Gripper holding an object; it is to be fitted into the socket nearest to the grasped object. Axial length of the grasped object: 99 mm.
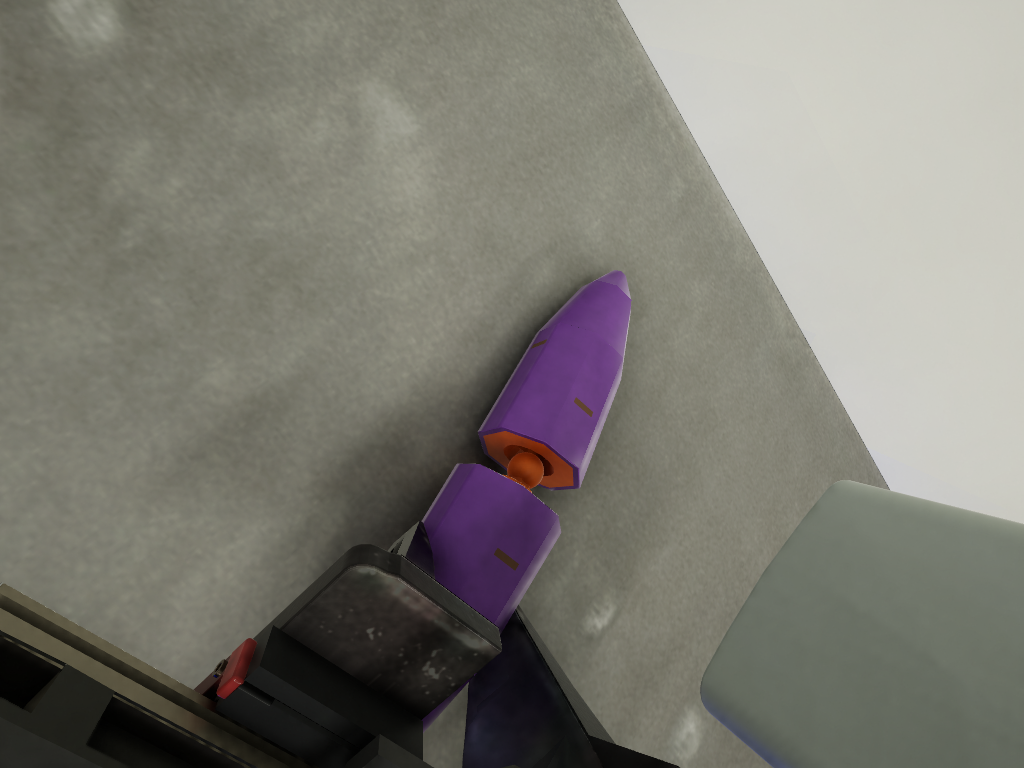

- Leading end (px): [534, 455]
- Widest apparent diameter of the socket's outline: 53 px
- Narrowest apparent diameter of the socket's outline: 20 px
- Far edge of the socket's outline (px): [524, 469]
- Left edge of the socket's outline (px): [504, 448]
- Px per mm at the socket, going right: 3.2
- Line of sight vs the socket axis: 68°
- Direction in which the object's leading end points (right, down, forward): [0.51, -0.77, 0.40]
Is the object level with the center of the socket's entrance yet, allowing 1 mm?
Yes
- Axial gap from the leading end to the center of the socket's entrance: 0.6 mm
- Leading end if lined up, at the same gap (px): [528, 462]
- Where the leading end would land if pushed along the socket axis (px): [535, 454]
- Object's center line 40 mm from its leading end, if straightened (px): [474, 578]
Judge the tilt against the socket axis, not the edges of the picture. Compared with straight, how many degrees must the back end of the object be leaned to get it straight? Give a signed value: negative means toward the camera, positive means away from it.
-4°
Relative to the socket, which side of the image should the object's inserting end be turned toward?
Left
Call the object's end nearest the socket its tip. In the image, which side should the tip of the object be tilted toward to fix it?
Left
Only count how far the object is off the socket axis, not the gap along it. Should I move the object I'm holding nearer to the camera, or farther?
I should move it farther.
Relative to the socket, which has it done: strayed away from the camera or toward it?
toward
